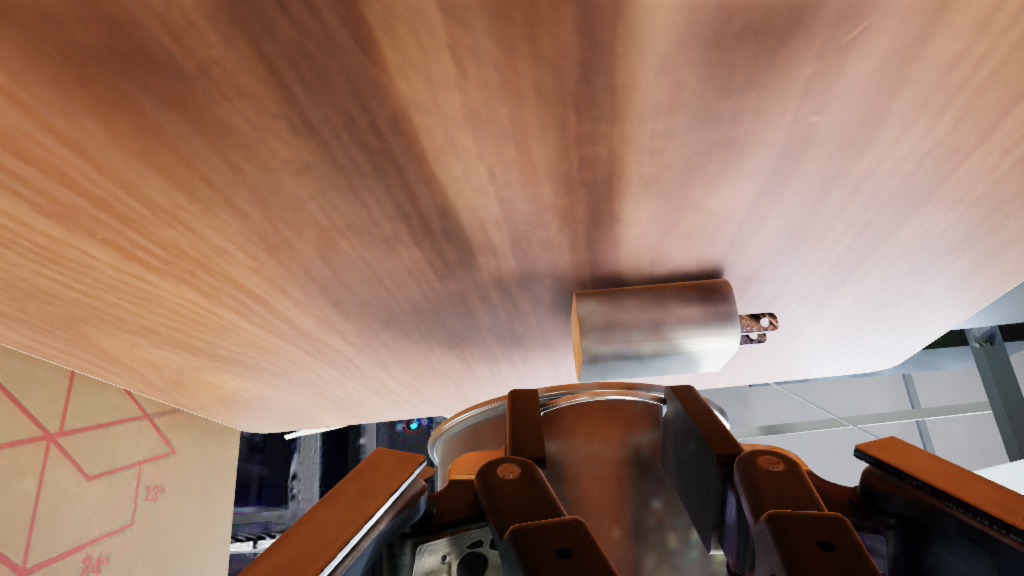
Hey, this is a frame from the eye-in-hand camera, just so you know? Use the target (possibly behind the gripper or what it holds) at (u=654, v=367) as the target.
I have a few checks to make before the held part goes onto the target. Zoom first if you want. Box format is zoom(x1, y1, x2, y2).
zoom(250, 56, 770, 576)
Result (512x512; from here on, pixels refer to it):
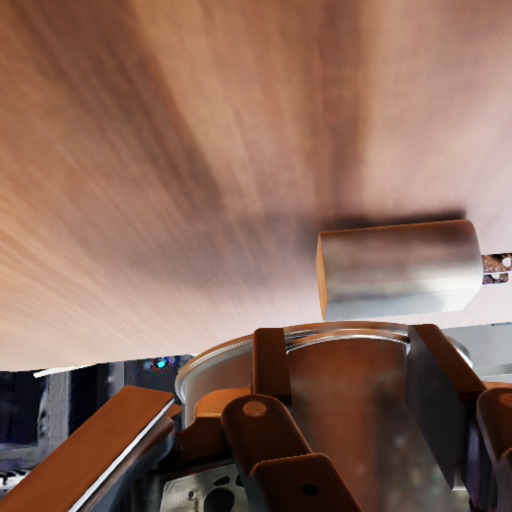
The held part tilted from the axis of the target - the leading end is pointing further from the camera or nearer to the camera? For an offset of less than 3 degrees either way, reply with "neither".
Further
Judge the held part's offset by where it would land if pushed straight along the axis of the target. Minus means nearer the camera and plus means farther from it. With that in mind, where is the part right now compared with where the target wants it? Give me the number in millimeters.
+10 mm
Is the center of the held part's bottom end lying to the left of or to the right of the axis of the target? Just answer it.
Left
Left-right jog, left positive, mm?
-27 mm
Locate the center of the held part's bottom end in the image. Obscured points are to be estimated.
(321, 378)
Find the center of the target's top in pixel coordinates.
(397, 307)
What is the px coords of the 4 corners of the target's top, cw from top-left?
(325, 300), (484, 286), (461, 312), (321, 324)
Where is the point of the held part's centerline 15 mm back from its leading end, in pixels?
(326, 424)
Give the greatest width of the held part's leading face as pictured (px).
297
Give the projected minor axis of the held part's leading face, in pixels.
97
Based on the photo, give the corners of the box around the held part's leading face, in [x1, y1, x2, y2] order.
[175, 318, 471, 419]
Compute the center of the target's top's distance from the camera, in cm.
22.2 cm
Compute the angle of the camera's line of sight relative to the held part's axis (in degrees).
72
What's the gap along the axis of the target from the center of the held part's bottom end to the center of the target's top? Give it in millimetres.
18 mm
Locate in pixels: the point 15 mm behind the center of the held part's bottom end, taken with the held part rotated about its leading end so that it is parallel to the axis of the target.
(326, 425)
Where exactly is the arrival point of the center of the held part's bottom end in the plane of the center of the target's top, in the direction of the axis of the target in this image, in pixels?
(315, 324)
